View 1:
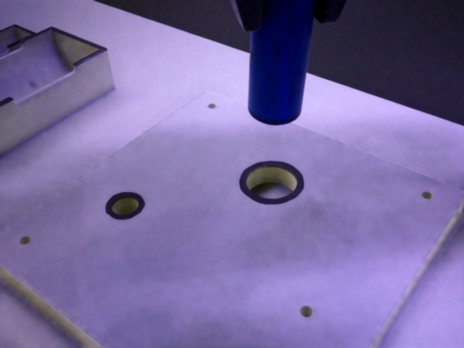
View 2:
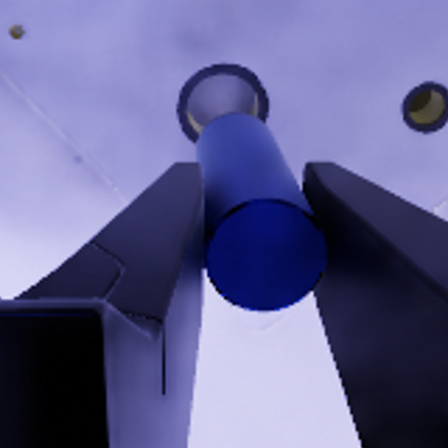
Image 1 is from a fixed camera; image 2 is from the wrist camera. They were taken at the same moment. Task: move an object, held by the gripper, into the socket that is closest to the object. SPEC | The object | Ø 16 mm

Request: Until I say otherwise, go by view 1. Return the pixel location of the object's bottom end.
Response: (274, 108)
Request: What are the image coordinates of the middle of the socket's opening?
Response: (271, 181)
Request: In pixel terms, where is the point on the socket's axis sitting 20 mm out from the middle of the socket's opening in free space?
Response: (272, 133)
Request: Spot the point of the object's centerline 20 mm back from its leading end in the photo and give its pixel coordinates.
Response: (279, 51)
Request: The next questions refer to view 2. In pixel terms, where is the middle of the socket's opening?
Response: (222, 108)
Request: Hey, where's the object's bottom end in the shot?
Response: (235, 151)
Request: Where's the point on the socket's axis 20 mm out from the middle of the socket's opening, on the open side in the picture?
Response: (230, 139)
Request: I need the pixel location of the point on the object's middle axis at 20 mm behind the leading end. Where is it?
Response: (244, 183)
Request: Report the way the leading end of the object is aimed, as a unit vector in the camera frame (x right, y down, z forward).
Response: [-0.03, -0.22, 0.97]
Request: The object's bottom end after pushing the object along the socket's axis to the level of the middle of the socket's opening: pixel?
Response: (223, 102)
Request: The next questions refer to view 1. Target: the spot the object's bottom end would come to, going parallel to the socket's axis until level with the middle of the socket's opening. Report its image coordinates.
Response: (272, 184)
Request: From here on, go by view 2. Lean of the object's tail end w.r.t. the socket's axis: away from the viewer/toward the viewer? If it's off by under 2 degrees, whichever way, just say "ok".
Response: Toward
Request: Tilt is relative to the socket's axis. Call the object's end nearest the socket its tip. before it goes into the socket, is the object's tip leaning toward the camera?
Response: no
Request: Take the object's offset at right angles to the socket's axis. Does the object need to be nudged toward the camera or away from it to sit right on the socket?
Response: Away from it
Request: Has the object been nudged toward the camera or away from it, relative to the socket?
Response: Toward it
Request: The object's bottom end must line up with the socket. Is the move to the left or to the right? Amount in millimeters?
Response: 0 mm
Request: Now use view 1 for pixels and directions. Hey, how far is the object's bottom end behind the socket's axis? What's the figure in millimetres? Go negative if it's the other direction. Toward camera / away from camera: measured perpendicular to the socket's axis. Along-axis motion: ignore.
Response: -2
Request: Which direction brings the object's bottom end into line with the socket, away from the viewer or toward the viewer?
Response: Away
